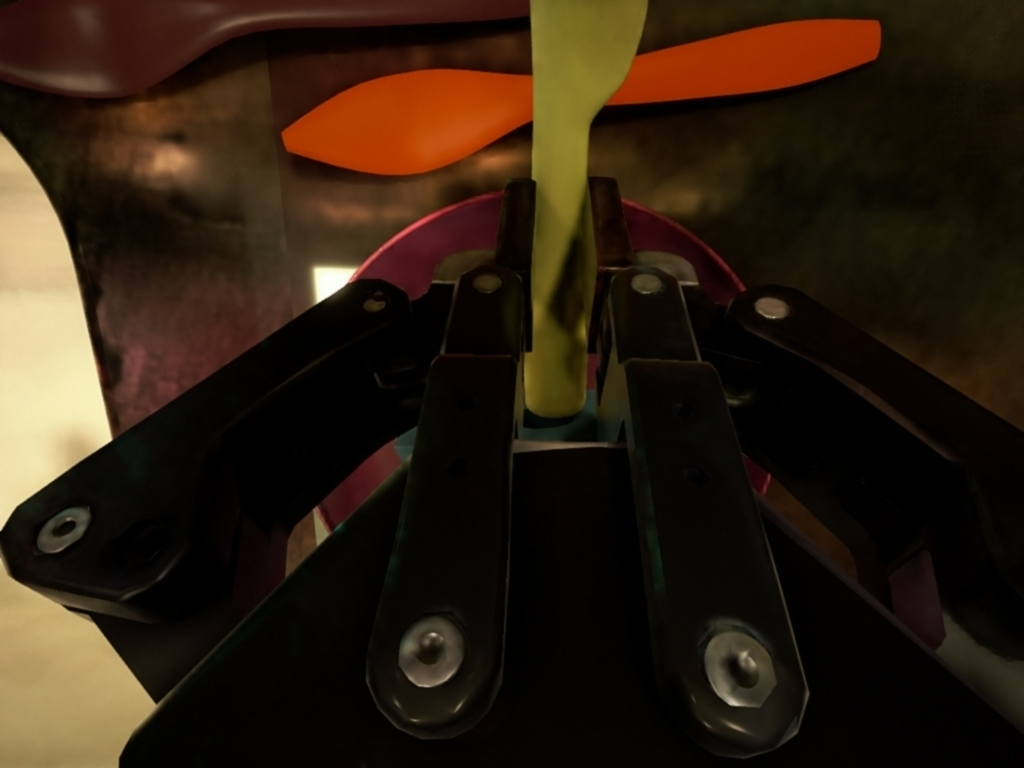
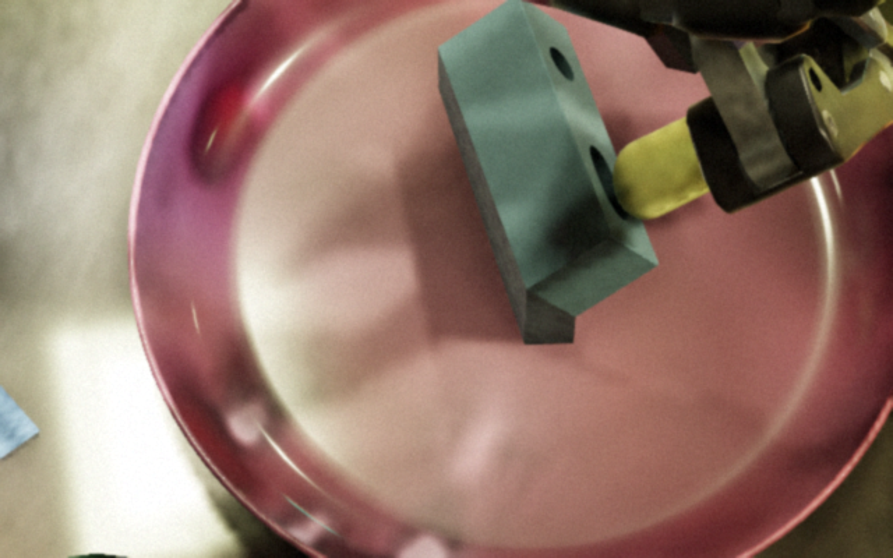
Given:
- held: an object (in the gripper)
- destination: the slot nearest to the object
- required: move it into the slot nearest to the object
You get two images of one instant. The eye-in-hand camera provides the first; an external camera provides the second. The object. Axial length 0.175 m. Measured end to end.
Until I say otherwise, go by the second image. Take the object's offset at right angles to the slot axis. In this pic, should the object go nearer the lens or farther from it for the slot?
Farther
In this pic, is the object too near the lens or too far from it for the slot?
Too near
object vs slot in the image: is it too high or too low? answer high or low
low
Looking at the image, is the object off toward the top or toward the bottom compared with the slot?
It's off toward the bottom of the image.
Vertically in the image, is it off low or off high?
Low
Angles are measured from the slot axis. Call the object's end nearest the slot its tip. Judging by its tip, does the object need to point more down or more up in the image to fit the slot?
down
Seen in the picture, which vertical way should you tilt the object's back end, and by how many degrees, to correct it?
Up, 7°
